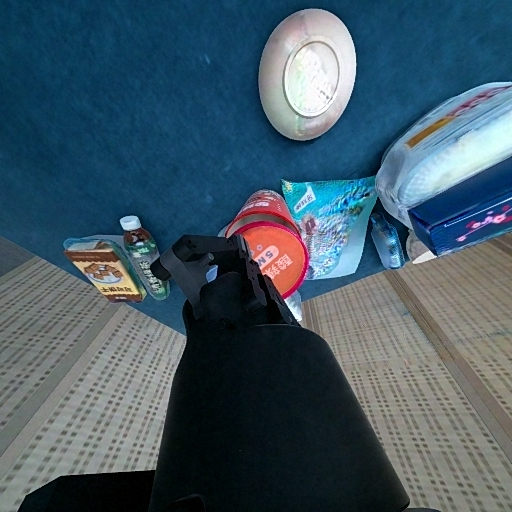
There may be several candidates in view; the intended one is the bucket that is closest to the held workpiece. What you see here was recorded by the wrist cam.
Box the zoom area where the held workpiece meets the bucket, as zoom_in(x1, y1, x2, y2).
zoom_in(210, 170, 380, 340)
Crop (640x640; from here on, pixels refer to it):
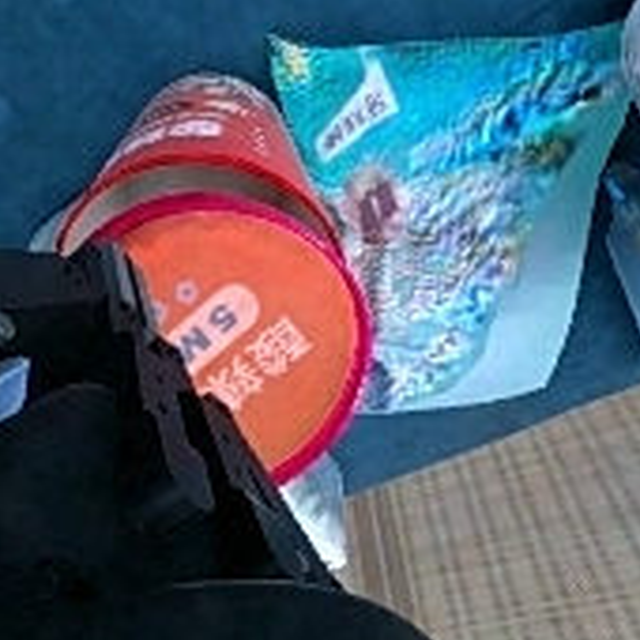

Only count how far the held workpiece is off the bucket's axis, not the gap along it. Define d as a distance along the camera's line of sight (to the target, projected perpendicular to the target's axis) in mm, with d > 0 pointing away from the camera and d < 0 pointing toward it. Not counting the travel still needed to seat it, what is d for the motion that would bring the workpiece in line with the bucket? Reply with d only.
-7.9

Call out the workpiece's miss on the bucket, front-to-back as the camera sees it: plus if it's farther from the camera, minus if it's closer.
+7.9 mm

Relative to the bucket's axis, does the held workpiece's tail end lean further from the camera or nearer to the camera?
nearer

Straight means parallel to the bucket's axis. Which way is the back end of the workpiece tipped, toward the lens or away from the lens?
Toward the lens

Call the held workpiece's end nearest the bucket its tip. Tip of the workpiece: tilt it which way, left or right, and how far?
19.4° to the right

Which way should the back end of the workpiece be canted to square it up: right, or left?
It should be canted left.

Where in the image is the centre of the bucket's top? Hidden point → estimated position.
(196, 296)

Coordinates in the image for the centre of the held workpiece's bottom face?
(200, 354)

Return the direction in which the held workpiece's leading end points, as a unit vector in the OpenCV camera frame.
[-0.27, -0.46, 0.85]

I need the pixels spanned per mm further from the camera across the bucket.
2.2

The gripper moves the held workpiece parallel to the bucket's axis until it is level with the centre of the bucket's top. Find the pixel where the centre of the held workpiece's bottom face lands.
(203, 314)
